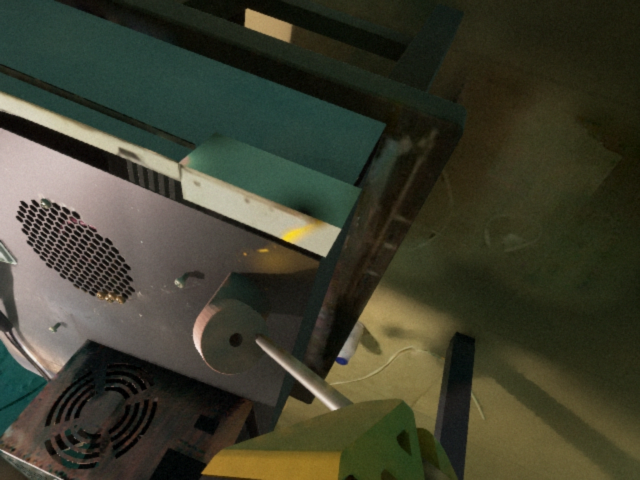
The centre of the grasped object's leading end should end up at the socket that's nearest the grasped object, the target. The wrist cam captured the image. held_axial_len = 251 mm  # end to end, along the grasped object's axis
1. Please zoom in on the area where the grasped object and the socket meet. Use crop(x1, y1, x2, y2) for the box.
crop(200, 290, 300, 390)
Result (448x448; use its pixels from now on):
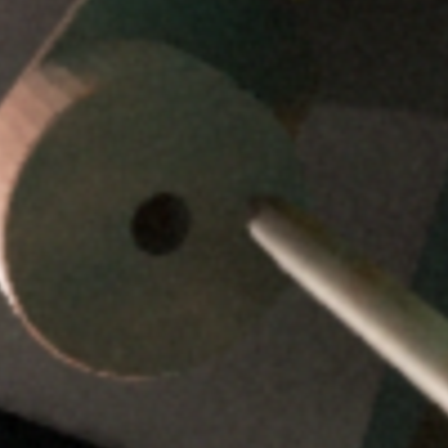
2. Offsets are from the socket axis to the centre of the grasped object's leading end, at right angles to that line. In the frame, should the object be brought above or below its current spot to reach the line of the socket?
Below
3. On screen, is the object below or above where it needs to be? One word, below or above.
above
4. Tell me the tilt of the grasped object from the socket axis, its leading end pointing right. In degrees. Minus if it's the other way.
-0.2
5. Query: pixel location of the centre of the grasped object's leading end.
(251, 202)
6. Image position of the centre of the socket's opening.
(161, 223)
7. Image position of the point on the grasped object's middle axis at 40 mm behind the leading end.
(409, 335)
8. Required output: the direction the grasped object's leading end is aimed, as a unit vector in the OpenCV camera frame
[-0.44, -0.05, 0.89]
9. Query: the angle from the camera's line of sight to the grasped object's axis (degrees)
23.5 degrees
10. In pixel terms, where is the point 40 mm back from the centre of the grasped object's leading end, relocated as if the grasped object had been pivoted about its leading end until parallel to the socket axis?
(408, 324)
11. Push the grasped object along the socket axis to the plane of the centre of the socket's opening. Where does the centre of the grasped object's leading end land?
(245, 197)
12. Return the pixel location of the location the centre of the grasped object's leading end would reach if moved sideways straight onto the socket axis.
(166, 229)
